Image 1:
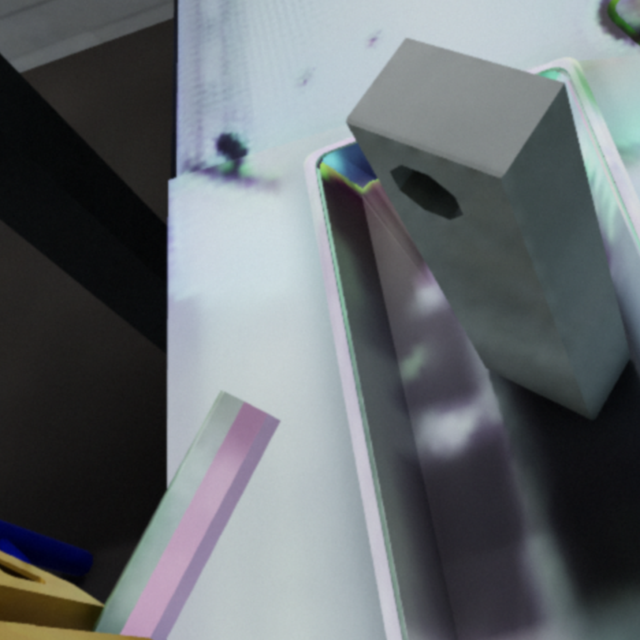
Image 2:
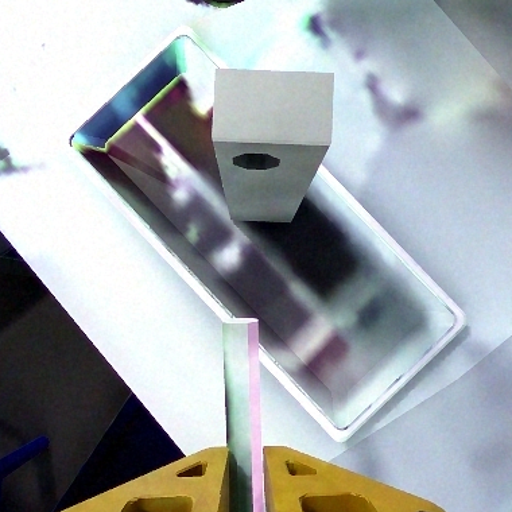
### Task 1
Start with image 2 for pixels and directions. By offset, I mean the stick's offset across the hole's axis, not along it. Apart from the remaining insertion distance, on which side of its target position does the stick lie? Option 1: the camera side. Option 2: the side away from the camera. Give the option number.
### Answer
1
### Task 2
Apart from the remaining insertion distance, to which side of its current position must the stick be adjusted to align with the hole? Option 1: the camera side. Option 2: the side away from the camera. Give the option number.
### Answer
2
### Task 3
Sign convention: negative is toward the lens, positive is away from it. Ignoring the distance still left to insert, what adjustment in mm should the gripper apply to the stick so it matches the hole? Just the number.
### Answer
2
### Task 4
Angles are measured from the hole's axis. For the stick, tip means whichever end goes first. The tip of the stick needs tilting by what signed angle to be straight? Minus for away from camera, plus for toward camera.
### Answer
-6°
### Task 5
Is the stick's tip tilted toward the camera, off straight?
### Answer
Yes.
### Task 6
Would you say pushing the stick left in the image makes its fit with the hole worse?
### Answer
Yes
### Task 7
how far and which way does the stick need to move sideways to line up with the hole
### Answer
2 mm right
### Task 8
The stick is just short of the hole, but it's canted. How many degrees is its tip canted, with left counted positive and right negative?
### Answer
+4°
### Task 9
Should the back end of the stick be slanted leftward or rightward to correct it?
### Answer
It should be slanted leftward.
